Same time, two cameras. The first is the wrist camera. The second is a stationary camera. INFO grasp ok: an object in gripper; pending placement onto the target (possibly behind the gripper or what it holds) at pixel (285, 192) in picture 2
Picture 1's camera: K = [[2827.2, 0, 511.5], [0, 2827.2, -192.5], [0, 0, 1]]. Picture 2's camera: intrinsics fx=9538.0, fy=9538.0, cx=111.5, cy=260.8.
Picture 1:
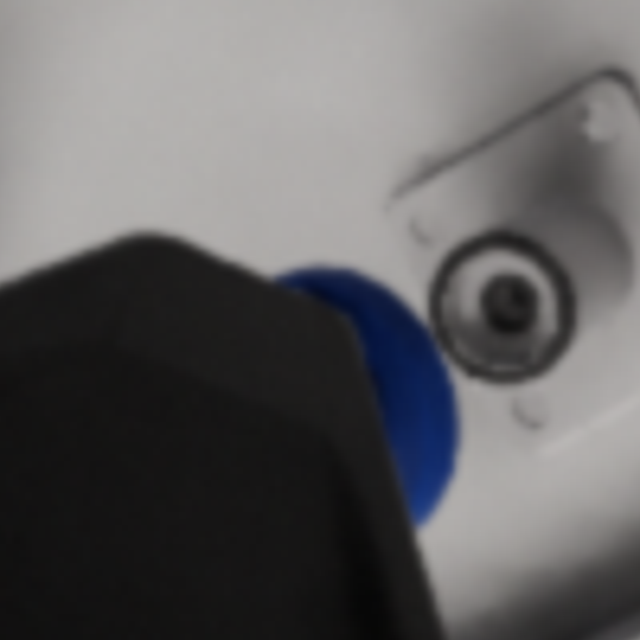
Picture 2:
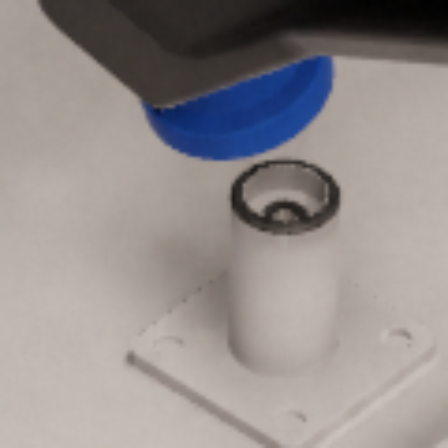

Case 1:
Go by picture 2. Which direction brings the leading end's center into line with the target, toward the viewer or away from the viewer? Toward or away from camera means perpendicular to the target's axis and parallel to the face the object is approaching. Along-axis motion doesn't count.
Away
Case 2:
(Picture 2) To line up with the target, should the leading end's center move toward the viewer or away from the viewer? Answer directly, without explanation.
Away
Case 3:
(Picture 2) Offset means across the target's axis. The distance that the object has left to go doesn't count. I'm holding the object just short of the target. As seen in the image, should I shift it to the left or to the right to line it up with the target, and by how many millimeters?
To the right, 3.5 mm
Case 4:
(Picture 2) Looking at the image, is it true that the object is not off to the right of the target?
Yes
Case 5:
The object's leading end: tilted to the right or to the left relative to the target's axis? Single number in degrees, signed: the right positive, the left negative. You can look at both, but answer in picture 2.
13
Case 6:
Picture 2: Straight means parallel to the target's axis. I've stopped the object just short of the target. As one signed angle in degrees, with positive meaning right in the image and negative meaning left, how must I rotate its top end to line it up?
13°
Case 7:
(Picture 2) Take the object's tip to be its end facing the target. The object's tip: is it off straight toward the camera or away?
Away, by 8°.
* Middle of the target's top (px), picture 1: (499, 310)
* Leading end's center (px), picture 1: (341, 406)
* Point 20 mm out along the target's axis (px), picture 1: (389, 383)
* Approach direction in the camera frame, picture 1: [0.26, 0.00, 0.97]
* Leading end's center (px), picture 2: (240, 89)
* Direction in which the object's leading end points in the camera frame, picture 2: [0.23, 0.64, 0.73]
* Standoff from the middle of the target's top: 13.5 mm
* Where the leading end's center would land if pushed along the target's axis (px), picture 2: (238, 226)
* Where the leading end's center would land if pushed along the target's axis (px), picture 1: (419, 355)
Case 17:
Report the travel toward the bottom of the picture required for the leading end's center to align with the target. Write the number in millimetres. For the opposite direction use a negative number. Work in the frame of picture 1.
-2.7
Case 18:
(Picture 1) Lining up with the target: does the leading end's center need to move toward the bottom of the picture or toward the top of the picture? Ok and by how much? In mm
Up, 2.7 mm
